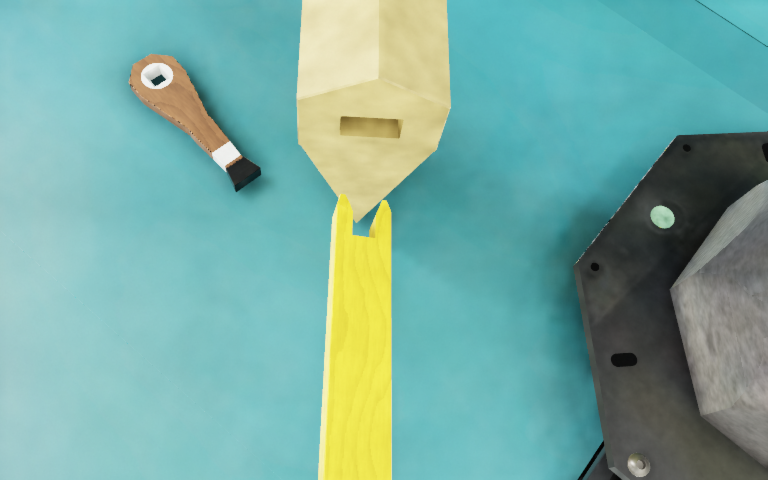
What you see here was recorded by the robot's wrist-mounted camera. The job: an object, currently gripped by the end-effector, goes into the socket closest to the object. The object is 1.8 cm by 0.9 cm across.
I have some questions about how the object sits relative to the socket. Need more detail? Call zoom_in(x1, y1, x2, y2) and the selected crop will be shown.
zoom_in(180, 20, 580, 420)
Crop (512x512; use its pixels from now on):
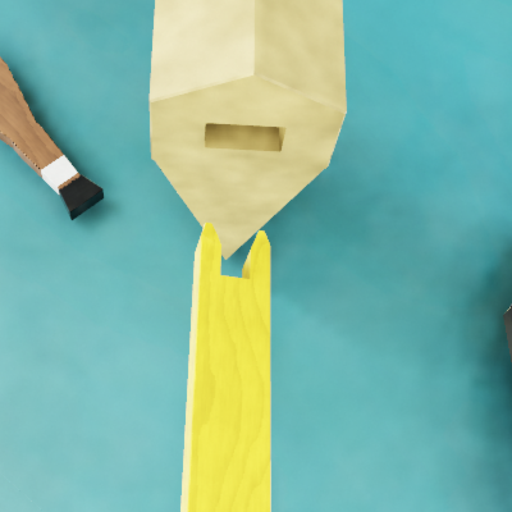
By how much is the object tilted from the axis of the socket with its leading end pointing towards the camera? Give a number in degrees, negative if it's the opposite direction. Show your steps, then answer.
If it were straight, the object would be seen about 65° from end-on
It's seen about 54° from end-on
Its tail end leans 65 - 54 = 11° closer to the camera, so its leading end points farther from the camera
Final answer: -11
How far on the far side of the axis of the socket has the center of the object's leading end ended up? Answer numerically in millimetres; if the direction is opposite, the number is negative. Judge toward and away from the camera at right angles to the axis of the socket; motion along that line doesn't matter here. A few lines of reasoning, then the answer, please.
Leading end at (232, 233), socket at (244, 137)
Gap along the axis ≈ 30.3 mm
Pushed straight in, it lands at (234, 133)
Its miss has a component of 4.4 px closer to the camera
Scale that way ≈ 1.94 px/mm
Offset = 4.4 / 1.94 = 2.3 mm
Final answer: -2.3
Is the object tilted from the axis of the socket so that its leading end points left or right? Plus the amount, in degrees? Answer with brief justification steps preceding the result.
Leading end at (232, 233)
50 mm back along its center line: (228, 409)
If it were straight, that would be at (229, 422)
The difference has a component of 1.4 px left
At about 4.27 px/mm, that's 1.4 / 4.27 = 0.3 mm
Its tail end leans asin(0.3 / 50) = 0° that way
Final answer: 0°
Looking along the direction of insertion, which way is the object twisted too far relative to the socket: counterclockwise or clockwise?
clockwise
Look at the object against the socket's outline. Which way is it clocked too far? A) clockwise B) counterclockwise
A
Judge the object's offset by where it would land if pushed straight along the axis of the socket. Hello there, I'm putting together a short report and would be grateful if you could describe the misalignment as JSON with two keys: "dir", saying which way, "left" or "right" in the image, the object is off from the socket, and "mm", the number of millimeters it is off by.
{"dir": "left", "mm": 2.7}
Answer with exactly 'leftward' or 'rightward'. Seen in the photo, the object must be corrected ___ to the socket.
rightward
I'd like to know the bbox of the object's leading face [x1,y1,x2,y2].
[199, 220, 266, 245]
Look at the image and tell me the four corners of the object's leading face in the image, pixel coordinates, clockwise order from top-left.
(204, 220), (266, 230), (259, 245), (199, 236)
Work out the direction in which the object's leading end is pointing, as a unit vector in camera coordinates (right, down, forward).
[0.00, -0.84, 0.55]
